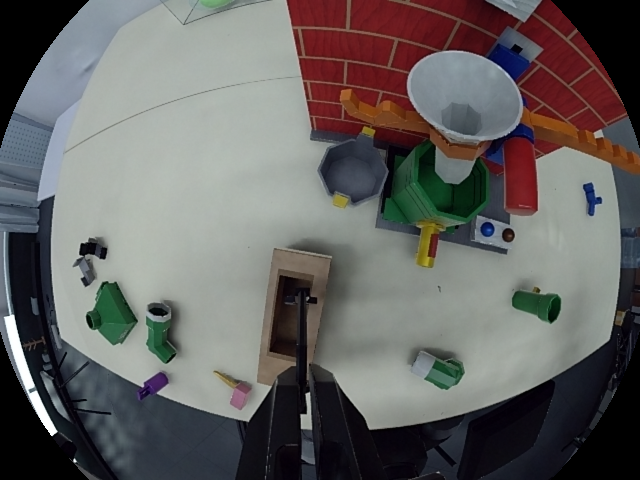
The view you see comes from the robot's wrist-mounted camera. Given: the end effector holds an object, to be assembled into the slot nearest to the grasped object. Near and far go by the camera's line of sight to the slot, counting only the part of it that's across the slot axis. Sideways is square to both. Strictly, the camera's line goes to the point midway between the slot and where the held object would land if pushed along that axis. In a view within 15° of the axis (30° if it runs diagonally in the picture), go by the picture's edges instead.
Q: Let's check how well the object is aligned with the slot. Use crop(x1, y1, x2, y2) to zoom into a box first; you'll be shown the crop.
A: crop(100, 140, 420, 460)
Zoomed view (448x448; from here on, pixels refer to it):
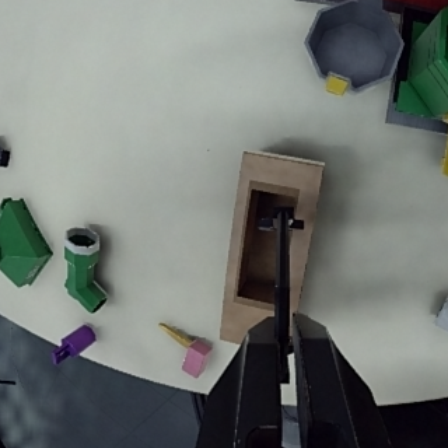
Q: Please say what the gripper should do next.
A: Swing the object's back end 21° away from the viewer, pivoting on its leading end. Turn it 8° clockwise, as seen from its back end. Shift the object 15 mm to the left and 6 mm toward the viewer. Then push it straight in.
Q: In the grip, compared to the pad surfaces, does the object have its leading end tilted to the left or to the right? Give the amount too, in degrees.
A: 0°
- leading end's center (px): (279, 283)
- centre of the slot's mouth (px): (264, 250)
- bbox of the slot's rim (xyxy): [236, 188, 295, 305]
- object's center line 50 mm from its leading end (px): (280, 296)
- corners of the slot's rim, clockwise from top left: (251, 188), (295, 197), (277, 305), (236, 296)
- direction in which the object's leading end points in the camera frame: [-0.09, 0.35, 0.93]
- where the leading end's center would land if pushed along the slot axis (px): (284, 269)
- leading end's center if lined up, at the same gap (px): (256, 261)
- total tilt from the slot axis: 21°
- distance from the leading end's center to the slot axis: 16 mm
